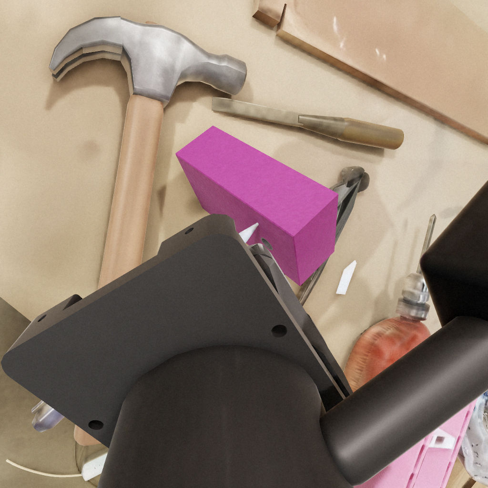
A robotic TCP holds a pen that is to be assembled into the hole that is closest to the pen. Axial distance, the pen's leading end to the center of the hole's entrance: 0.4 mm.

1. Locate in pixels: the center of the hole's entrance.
(266, 243)
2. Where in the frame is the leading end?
(257, 223)
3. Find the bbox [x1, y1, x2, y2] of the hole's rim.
[261, 238, 271, 249]
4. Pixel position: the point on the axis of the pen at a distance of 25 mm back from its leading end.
(229, 249)
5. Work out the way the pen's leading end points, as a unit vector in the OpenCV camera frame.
[0.68, -0.64, 0.36]
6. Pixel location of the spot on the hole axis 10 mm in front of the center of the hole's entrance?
(256, 253)
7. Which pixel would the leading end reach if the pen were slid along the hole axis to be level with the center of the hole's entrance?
(258, 223)
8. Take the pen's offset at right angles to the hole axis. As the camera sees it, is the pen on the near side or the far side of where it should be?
the near side
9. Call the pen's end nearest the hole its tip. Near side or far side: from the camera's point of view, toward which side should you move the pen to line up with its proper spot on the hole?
Far side
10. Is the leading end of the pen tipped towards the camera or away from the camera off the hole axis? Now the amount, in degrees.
6.9° away
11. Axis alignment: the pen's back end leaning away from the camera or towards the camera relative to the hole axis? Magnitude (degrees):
6.9° towards
